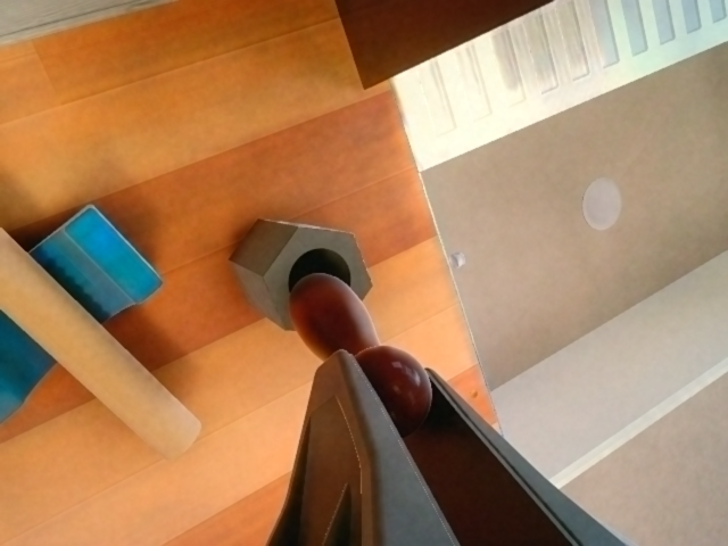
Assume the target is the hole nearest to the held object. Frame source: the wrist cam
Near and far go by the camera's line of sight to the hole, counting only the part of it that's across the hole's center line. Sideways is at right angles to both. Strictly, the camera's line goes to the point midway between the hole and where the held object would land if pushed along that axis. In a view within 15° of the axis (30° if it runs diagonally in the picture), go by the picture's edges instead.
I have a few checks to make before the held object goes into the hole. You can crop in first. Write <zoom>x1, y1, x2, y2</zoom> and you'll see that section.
<zoom>210, 130, 460, 380</zoom>
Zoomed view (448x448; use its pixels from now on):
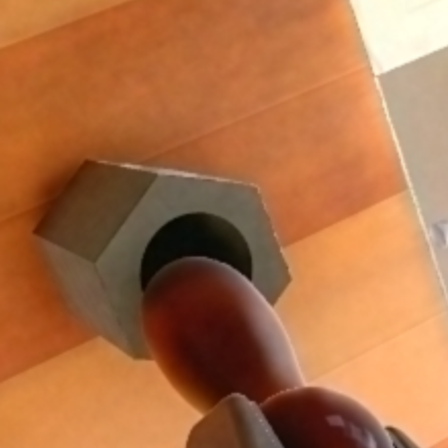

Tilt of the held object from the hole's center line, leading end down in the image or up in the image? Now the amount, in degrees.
9 deg up

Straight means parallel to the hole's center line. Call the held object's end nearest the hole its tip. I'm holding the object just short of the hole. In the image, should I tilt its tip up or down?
Down

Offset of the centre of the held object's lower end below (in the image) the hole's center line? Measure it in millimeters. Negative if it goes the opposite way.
5.5

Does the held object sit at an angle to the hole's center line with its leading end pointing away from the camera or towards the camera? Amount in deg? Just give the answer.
4 deg away

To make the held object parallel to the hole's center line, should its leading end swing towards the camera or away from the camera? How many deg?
4 deg towards

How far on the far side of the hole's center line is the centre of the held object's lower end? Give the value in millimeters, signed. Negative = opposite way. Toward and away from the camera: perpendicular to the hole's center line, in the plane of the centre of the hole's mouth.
0.0

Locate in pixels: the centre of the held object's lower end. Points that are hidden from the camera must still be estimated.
(191, 305)

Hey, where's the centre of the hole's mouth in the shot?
(197, 271)

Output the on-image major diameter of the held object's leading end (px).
107

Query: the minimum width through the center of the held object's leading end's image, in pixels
99

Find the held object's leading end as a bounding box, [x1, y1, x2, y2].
[138, 254, 243, 356]

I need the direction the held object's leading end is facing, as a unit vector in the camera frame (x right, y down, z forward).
[-0.28, -0.24, 0.93]

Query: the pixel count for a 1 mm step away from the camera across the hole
5.6

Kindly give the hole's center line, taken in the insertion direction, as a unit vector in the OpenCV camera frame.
[-0.41, -0.13, 0.90]

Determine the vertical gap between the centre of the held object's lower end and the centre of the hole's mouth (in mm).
3.8

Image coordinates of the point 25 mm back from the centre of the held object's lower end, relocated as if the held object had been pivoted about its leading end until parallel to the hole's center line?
(252, 335)

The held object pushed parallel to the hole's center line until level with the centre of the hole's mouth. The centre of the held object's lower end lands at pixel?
(183, 302)
